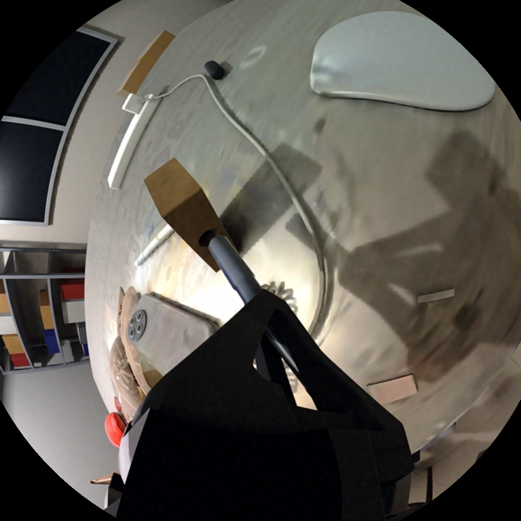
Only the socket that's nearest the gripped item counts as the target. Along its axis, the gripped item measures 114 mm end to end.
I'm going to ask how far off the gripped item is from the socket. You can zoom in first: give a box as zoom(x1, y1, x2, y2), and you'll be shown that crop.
zoom(170, 190, 290, 310)
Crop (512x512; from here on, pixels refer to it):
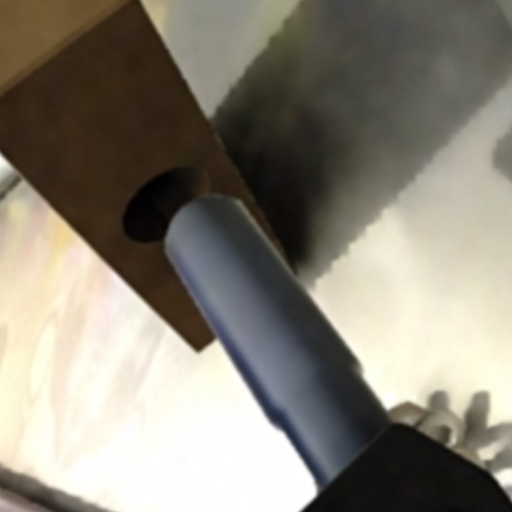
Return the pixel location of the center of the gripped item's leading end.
(199, 221)
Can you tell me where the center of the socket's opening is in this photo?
(167, 205)
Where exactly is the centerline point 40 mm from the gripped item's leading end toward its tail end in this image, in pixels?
(340, 429)
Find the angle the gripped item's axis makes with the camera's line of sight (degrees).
48°
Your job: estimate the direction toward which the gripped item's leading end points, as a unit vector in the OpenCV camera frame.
[-0.54, -0.67, 0.50]
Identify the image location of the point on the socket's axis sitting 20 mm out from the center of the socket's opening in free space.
(233, 295)
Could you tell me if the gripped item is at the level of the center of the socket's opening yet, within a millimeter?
No
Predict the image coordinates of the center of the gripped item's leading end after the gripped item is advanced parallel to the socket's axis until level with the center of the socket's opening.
(172, 184)
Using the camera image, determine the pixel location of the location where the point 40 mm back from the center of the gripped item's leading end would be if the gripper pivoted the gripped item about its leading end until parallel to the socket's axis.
(361, 431)
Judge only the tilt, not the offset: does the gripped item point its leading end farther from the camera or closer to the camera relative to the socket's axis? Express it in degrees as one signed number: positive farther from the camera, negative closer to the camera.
+6
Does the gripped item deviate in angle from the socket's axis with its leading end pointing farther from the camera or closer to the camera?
Farther
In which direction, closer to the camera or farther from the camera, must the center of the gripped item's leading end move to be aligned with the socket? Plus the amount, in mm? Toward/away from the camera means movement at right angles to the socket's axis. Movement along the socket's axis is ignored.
Farther, 3.4 mm
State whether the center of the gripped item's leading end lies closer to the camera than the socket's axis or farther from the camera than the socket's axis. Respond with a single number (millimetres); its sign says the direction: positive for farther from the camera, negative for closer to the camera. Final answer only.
-3.4
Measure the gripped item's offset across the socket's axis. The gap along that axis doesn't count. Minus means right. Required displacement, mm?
2.5 mm
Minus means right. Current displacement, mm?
-2.5 mm
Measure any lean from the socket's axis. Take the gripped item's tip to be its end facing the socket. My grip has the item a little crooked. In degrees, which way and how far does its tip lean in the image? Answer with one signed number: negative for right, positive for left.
-3°
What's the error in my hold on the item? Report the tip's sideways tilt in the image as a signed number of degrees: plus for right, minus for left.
3°
